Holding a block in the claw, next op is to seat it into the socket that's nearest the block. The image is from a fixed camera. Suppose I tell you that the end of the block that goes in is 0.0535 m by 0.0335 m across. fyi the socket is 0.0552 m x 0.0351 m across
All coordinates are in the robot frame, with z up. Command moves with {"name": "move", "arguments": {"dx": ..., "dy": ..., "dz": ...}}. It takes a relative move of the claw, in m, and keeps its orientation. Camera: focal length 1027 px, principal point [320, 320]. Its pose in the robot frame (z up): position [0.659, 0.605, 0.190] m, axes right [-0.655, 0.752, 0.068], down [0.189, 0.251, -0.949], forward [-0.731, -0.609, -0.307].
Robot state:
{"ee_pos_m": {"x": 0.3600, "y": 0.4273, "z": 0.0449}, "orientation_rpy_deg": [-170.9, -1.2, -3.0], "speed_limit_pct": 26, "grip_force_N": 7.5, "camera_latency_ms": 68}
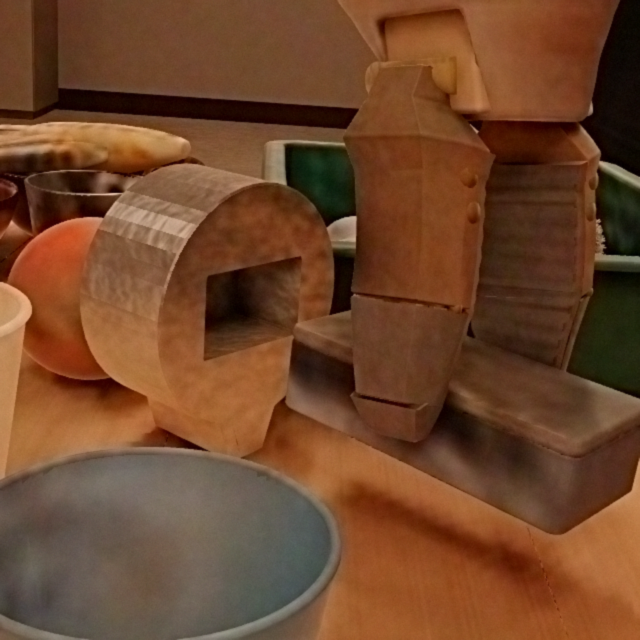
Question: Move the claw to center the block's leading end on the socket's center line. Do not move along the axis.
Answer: {"name": "move", "arguments": {"dx": 0.0097, "dy": 0.0000, "dz": 0.0118}}
